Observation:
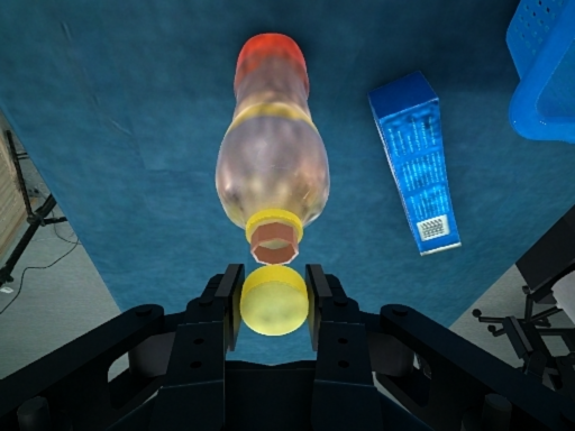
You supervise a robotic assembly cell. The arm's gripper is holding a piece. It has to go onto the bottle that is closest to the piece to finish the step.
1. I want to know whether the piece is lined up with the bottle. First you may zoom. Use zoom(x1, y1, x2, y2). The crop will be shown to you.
zoom(190, 210, 340, 360)
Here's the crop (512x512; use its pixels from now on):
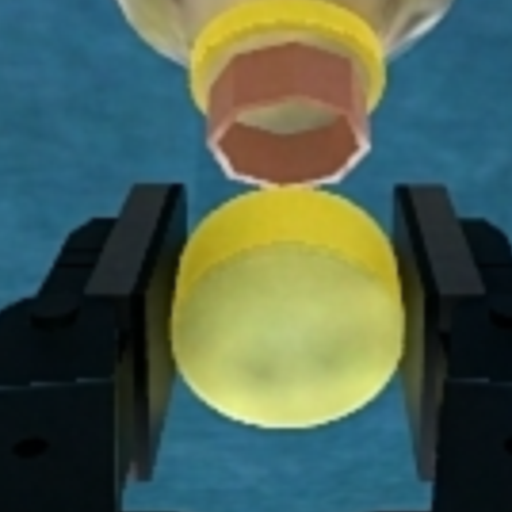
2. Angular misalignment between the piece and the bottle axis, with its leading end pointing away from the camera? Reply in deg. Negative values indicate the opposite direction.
24
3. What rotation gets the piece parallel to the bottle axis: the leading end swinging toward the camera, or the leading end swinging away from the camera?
toward
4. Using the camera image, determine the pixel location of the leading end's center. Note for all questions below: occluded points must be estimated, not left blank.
(287, 275)
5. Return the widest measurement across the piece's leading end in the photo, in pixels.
218 px
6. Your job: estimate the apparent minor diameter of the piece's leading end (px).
178 px
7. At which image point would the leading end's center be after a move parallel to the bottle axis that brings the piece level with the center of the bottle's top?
(285, 146)
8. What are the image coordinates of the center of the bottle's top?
(288, 145)
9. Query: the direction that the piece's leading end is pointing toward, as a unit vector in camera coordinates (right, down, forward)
[-0.04, -0.41, 0.91]
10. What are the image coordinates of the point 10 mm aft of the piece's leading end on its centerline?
(288, 323)
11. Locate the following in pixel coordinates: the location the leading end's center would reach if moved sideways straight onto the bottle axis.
(290, 273)
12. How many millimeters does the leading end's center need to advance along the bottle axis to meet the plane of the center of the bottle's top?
21.3 mm
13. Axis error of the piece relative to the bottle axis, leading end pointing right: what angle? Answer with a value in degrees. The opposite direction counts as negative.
0
